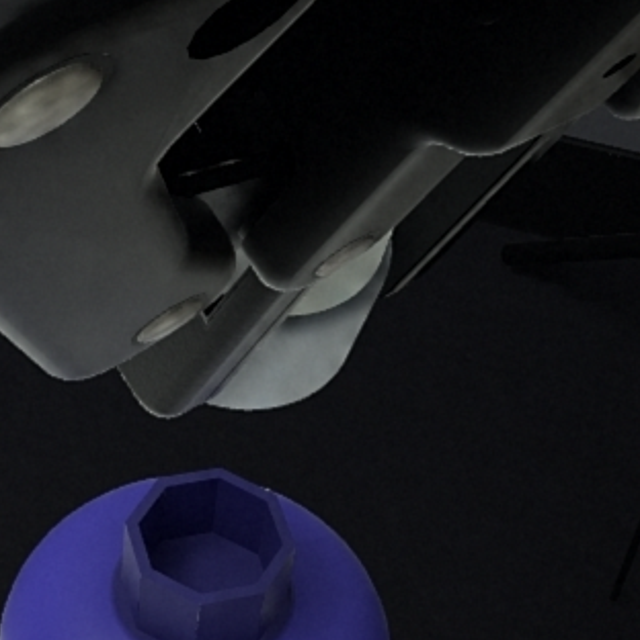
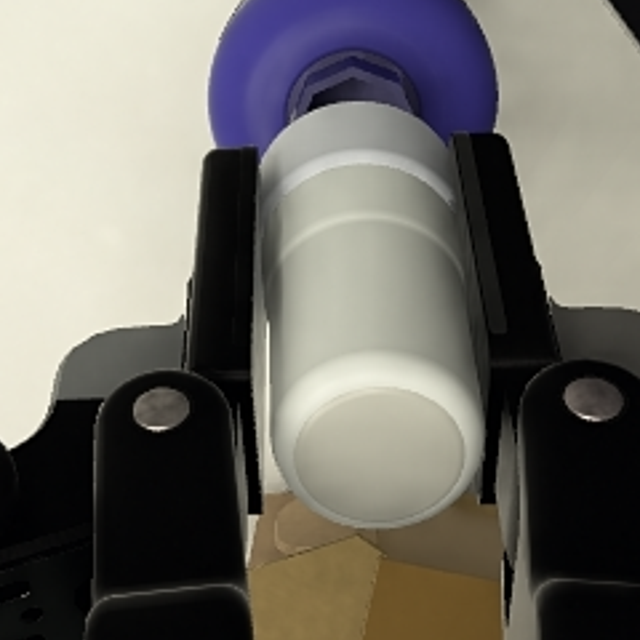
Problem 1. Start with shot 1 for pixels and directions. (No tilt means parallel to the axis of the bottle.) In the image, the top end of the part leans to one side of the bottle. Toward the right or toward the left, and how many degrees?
Toward the right, 9°
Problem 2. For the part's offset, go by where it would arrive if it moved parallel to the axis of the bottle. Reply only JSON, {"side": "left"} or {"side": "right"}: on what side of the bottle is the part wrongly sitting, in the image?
{"side": "left"}
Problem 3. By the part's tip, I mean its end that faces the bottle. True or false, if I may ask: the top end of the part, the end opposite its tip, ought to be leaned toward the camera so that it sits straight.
False
